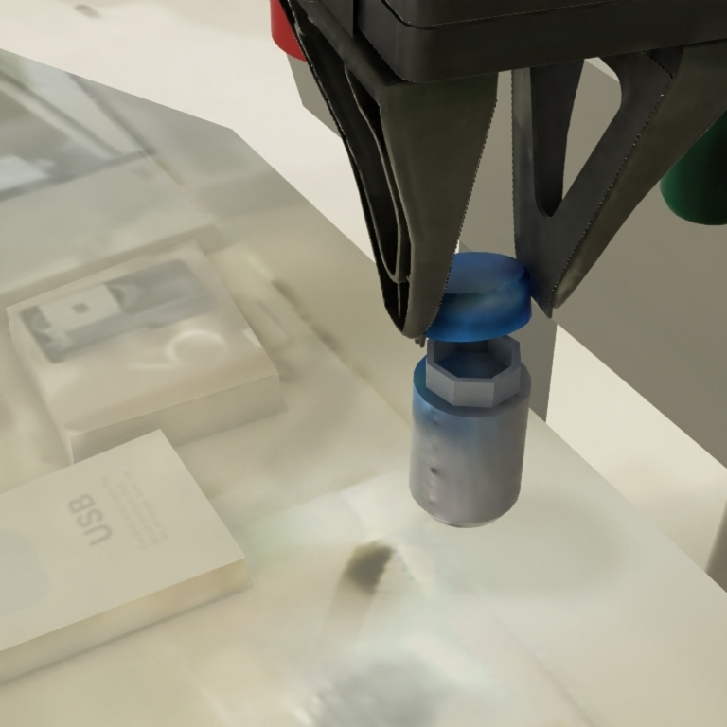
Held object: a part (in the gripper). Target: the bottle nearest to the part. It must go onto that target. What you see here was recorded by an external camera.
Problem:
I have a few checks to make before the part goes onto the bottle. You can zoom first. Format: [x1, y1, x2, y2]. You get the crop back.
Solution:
[390, 220, 600, 430]
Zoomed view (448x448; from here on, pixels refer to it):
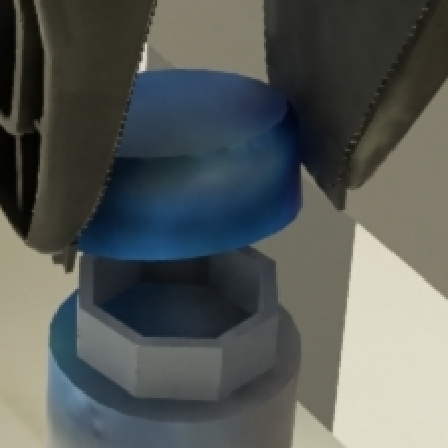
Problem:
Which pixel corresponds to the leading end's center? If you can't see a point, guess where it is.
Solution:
[167, 207]
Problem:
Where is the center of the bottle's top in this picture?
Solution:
[177, 283]
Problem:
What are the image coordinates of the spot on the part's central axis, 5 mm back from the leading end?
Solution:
[164, 159]
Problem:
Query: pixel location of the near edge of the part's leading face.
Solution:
[159, 260]
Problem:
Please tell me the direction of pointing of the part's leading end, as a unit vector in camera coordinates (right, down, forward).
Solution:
[0.09, 0.91, 0.40]
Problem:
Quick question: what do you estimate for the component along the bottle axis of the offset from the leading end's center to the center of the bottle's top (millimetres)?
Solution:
7.0 mm
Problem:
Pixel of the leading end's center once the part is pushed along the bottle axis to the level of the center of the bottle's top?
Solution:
[163, 264]
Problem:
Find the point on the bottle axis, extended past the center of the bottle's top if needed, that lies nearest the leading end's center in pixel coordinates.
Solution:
[182, 226]
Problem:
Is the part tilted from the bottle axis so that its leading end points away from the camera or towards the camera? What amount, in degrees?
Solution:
towards, 14 degrees
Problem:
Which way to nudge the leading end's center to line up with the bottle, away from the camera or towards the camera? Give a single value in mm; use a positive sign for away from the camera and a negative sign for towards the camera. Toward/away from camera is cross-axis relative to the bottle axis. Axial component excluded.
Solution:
-2.9
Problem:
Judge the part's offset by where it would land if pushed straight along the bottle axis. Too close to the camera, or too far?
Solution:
Too far.
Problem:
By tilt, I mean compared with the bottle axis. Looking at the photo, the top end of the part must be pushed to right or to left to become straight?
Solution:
right
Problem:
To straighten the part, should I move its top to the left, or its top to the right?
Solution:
Top to the right
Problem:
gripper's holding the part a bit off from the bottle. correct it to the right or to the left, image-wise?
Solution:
to the right
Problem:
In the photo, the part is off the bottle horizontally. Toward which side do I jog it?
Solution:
The right side
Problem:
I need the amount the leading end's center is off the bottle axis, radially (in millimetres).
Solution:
3.2 mm
